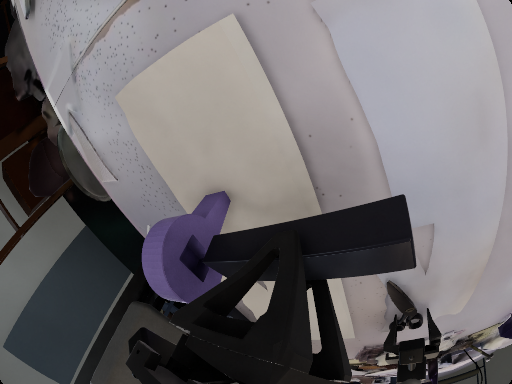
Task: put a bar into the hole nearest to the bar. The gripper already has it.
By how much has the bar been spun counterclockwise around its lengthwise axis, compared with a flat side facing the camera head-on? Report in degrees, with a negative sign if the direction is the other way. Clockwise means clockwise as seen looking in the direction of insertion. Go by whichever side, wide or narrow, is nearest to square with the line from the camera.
-30
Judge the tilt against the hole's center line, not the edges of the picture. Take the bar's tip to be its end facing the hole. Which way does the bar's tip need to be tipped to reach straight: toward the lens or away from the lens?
Toward the lens, by 14°.
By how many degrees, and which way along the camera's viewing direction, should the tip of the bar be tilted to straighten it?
14° toward the camera
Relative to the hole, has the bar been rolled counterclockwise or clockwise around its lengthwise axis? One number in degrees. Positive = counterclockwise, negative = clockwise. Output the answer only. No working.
8
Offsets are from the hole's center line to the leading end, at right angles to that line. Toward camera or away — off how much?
7.5 mm away from the camera.
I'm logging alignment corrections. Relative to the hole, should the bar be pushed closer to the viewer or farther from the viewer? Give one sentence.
It should be pushed closer to the viewer.
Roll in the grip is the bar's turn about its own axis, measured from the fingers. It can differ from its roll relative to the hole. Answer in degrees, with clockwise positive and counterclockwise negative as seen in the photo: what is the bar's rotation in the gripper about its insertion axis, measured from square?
-8°
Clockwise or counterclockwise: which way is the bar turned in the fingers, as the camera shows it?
counterclockwise
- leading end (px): (221, 258)
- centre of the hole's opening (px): (197, 258)
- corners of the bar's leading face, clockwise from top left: (213, 234), (239, 254), (230, 280), (201, 262)
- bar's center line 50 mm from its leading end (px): (267, 255)
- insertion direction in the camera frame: [-0.89, 0.20, 0.42]
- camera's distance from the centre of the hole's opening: 19.7 cm
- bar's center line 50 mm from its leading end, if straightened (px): (276, 254)
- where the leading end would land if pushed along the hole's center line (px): (203, 258)
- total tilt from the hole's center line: 14°
